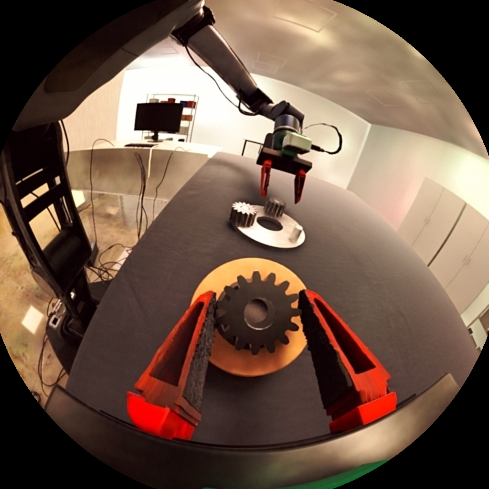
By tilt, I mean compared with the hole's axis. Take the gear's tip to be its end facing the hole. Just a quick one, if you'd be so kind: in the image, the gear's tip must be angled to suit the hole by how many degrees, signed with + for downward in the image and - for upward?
+18°
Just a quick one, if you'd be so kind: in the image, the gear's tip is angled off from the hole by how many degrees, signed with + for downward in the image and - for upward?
-18°
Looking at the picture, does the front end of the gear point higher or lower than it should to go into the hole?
higher
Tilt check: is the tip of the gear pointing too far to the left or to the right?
left
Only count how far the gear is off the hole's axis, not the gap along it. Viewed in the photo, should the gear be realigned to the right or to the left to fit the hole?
Left
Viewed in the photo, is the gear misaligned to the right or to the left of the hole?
Right
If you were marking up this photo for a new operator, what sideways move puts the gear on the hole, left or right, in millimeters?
Left, 3 mm
